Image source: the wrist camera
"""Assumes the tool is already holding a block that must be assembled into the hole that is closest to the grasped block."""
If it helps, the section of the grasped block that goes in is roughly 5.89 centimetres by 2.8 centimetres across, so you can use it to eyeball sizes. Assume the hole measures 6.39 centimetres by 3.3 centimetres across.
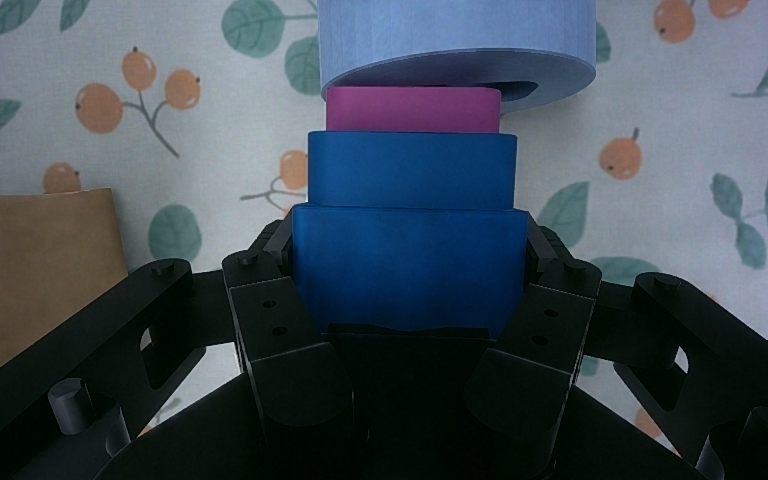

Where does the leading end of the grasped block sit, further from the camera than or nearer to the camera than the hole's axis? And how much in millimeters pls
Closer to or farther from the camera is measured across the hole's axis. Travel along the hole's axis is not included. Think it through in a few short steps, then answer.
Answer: Leading end at [412, 93], hole at [452, 95]
Gap along the axis ≈ 5.0 mm
Pushed straight in, it lands at [412, 78]
Its miss has a component of 18.7 px nearer to the camera
Scale that way ≈ 0.69 px/mm
Offset = 18.7 / 0.69 = 27.1 mm
Final answer: Nearer, 27.1 mm
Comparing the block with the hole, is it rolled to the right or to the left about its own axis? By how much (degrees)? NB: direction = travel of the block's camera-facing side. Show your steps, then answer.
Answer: Across its leading end, its midline runs from [329, 91] to [497, 95]
Matched to the hole, that would run from [328, 91] to [497, 95]
So it's rolled about 1° to the left
Final answer: Left, 1°
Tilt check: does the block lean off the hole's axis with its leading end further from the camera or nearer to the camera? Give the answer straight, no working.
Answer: Nearer
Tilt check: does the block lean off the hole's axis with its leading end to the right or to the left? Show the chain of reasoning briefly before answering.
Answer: Leading end at [412, 93]
50 mm back along its center line: [407, 235]
If it were straight, that would be at [416, 236]
The difference has a component of 9.4 px to the left
At about 2.79 px/mm, that's 9.4 / 2.79 = 3.4 mm
Its tail end leans asin(3.4 / 50) = 4° that way, so its leading end points to the right
Final answer: Right
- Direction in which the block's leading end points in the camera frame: [0.03, -0.99, -0.12]
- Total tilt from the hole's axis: 5°
